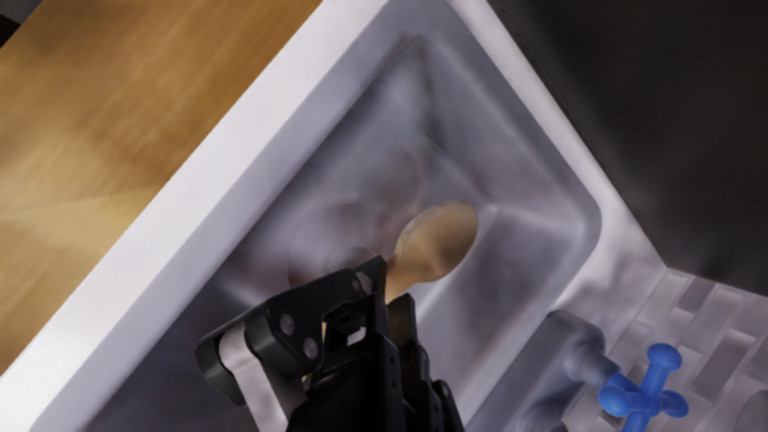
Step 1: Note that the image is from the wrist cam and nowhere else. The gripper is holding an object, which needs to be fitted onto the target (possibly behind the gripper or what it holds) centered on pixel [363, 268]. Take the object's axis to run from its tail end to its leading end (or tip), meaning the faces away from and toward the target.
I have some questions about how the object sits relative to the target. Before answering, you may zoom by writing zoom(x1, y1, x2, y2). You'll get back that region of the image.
zoom(230, 112, 550, 432)
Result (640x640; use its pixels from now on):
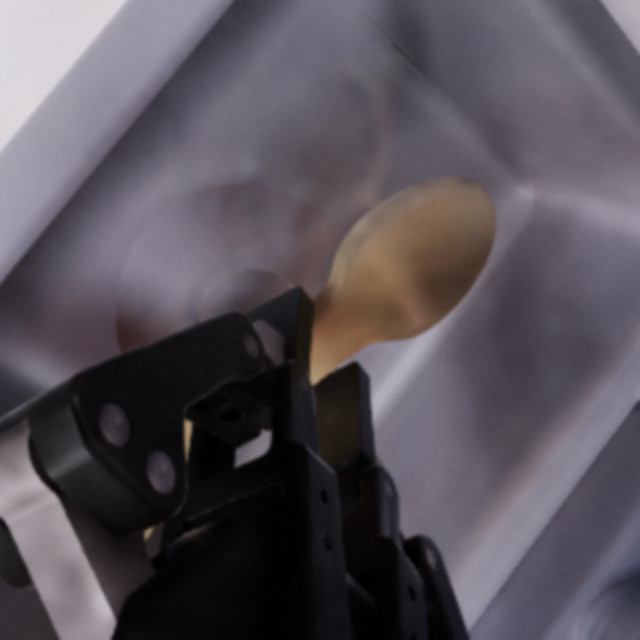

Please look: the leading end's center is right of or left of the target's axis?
left

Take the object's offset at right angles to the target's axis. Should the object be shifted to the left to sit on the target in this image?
No

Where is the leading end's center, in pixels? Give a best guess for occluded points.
(283, 349)

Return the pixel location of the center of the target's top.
(266, 312)

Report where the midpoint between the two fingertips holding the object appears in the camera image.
(306, 346)

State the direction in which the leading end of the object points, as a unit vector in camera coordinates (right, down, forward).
[-0.31, -0.19, 0.93]

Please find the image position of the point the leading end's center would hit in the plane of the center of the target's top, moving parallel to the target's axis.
(253, 311)
